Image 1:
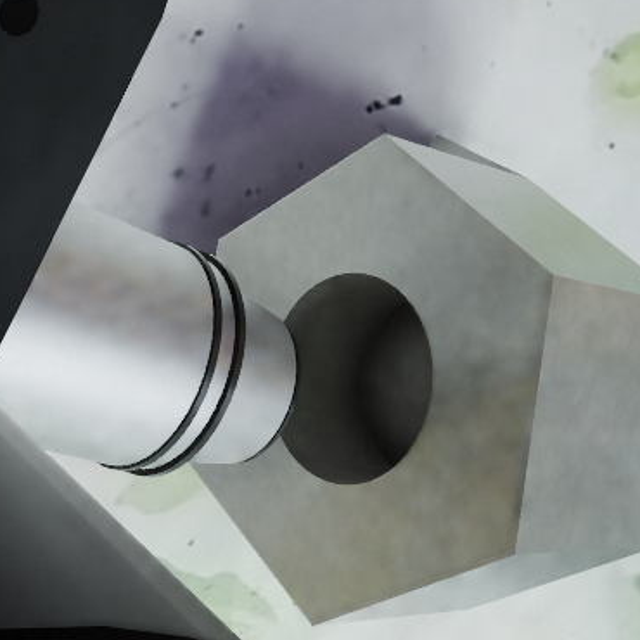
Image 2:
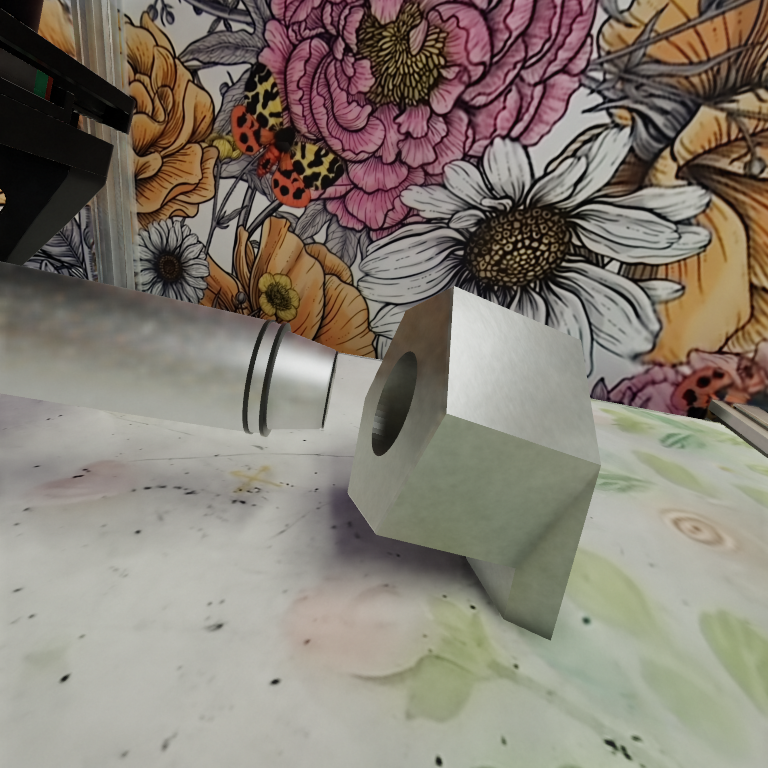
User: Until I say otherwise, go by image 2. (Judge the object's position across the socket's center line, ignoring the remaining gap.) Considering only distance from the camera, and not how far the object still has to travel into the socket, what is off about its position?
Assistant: It is too close to the camera
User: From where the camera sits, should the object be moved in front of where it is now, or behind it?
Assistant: behind
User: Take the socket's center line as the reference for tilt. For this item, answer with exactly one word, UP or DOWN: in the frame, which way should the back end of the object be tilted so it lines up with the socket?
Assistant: UP
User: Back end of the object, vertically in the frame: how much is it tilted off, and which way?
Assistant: 7°, down
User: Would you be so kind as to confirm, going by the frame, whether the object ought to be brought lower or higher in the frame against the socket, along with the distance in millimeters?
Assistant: Higher, 2.1 mm
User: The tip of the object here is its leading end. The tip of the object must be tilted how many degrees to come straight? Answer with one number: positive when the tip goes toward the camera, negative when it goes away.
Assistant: -9°
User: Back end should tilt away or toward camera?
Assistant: toward
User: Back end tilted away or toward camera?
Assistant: away
